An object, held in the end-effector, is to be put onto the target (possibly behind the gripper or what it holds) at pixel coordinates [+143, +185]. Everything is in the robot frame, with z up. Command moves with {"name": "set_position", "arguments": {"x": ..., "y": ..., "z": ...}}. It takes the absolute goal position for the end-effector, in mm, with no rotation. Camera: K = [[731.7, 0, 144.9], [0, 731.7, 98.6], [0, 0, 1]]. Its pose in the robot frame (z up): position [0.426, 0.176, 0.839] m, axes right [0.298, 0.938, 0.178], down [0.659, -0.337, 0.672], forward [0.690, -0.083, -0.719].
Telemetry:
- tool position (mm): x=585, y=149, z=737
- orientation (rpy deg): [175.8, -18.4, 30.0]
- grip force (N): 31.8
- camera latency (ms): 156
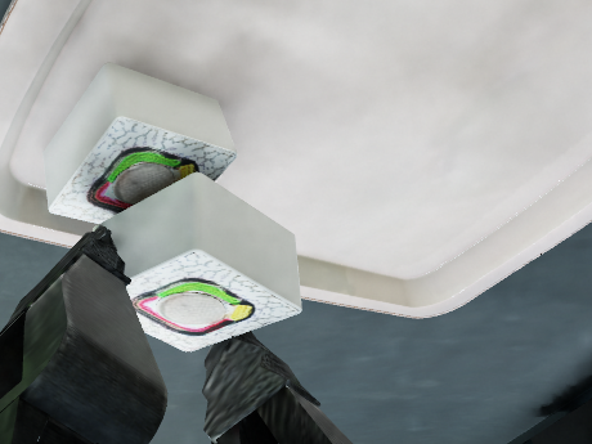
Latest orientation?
[175.8, -18.4, 30.0]

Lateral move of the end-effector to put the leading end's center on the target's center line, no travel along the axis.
{"name": "set_position", "arguments": {"x": 575, "y": 141, "z": 737}}

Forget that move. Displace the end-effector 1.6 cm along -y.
{"name": "set_position", "arguments": {"x": 585, "y": 133, "z": 737}}
